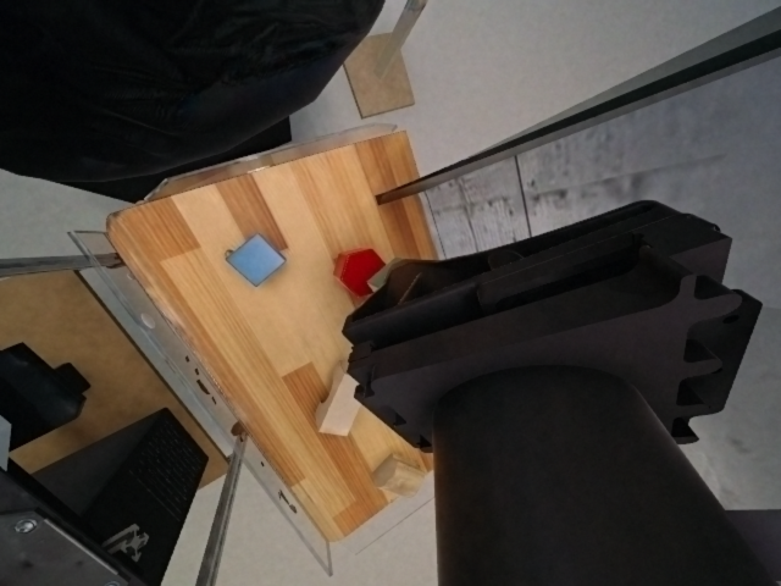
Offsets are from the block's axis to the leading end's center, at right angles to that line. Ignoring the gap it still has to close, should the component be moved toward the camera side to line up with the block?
Yes

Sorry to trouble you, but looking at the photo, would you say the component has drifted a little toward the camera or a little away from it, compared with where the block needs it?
away
